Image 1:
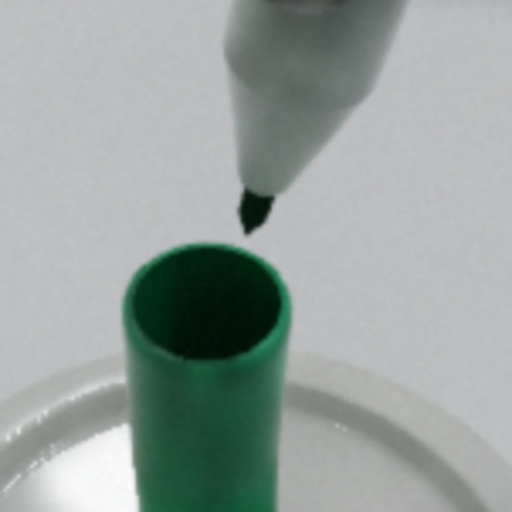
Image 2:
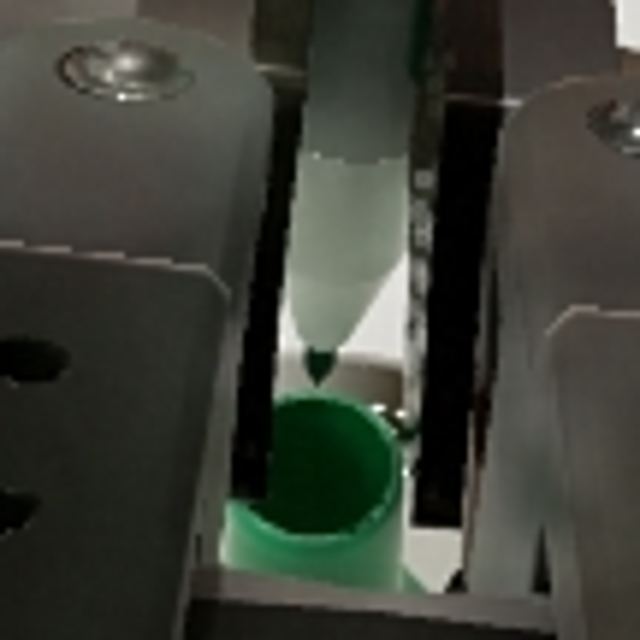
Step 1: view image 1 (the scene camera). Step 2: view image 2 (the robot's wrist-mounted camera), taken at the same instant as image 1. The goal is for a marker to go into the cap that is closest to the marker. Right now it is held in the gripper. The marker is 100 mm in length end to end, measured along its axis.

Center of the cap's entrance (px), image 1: (206, 302)
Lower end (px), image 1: (246, 237)
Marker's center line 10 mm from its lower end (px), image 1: (284, 111)
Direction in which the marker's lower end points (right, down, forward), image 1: [-0.13, 0.49, 0.86]
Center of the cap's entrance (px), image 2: (312, 466)
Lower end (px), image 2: (316, 387)
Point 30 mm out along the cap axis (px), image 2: (310, 188)
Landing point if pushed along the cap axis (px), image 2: (316, 432)
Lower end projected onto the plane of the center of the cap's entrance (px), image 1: (243, 297)
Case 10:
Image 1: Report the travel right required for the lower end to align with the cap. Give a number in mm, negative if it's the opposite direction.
-2.2
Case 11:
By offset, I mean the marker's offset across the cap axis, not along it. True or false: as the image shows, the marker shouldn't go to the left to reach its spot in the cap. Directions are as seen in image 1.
False
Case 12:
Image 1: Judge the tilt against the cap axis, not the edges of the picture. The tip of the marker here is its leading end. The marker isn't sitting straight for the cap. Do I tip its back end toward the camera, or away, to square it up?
Away
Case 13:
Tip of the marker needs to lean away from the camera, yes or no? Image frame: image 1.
No
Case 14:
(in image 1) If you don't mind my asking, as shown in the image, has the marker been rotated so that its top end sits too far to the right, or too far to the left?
Its top end sits 10° too far to the right.
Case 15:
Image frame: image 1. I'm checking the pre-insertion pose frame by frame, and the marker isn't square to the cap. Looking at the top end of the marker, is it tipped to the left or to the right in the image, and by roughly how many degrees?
To the right, about 10°
